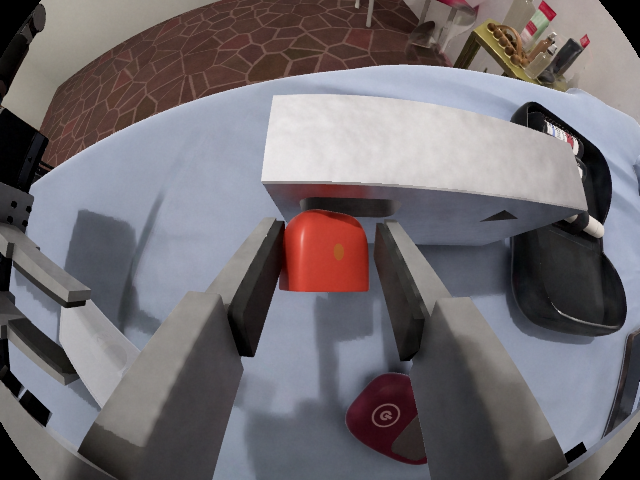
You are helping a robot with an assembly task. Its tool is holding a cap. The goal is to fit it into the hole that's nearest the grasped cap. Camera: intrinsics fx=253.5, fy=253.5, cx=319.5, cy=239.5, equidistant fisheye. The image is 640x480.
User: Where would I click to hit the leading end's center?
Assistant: (326, 214)
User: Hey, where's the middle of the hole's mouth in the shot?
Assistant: (349, 208)
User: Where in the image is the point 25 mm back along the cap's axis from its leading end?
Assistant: (324, 289)
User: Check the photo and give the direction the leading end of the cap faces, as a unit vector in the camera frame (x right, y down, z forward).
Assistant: [0.02, -0.98, 0.17]
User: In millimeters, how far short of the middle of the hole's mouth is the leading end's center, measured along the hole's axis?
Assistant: 2.3 mm
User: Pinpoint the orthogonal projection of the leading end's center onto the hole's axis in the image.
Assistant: (349, 214)
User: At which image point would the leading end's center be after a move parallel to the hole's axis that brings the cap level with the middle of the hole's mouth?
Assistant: (326, 207)
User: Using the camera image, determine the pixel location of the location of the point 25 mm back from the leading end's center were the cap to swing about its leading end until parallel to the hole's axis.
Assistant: (324, 289)
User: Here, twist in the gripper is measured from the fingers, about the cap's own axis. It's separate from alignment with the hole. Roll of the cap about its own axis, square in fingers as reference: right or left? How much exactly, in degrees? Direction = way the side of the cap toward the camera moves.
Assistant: Right, 31°
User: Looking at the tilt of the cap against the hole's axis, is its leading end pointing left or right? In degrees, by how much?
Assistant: 0°
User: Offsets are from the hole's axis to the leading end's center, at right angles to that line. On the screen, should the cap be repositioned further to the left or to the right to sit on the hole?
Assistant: It should be repositioned further to the right.
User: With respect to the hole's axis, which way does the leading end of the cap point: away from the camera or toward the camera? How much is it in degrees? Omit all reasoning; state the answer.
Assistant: 0°
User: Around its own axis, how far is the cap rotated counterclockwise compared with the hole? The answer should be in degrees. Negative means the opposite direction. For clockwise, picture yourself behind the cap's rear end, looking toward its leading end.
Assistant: -30
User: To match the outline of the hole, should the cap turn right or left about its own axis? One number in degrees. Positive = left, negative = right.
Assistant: 30
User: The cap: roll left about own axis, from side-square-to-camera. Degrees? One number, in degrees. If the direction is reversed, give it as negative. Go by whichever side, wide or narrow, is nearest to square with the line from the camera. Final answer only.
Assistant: -30
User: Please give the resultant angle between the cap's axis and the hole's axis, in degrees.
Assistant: 1°
